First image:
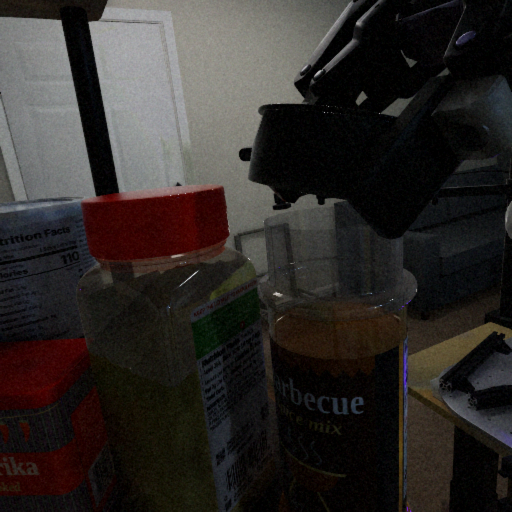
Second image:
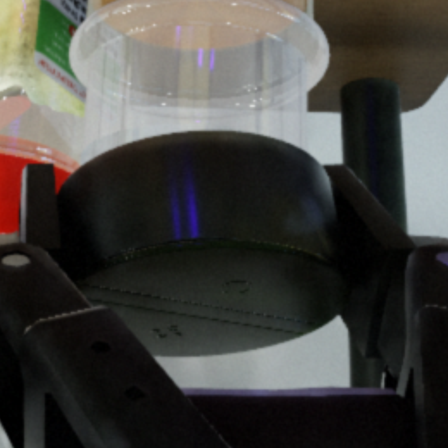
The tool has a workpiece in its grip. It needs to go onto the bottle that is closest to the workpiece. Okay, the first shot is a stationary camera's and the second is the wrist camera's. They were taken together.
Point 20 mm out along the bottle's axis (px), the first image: [331, 218]
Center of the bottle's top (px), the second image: [195, 75]
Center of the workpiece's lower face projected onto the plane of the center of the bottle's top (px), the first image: [332, 274]
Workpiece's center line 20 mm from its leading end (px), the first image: [341, 129]
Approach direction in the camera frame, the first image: [0.09, 0.96, 0.25]
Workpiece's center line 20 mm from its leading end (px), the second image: [198, 298]

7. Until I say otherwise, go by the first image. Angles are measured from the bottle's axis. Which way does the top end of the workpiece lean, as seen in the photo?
Right

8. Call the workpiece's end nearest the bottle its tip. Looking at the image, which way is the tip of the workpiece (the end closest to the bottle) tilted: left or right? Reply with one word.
left
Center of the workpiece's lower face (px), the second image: [189, 205]
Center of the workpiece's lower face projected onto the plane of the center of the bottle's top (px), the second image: [193, 76]
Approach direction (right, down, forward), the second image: [0.09, -0.94, 0.32]
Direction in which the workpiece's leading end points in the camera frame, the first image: [-0.15, 0.96, 0.25]
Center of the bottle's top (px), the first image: [333, 274]
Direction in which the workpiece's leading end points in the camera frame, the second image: [0.00, -0.85, 0.52]
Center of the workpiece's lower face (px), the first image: [328, 191]

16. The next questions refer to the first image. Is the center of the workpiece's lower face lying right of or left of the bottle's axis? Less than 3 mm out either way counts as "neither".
neither

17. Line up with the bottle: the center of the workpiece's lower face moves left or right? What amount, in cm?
0.0 cm

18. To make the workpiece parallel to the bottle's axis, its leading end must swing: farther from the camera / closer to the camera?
Farther

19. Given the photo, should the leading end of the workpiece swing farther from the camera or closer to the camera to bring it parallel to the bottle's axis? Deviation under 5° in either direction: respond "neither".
neither
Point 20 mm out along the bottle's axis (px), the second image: [192, 163]
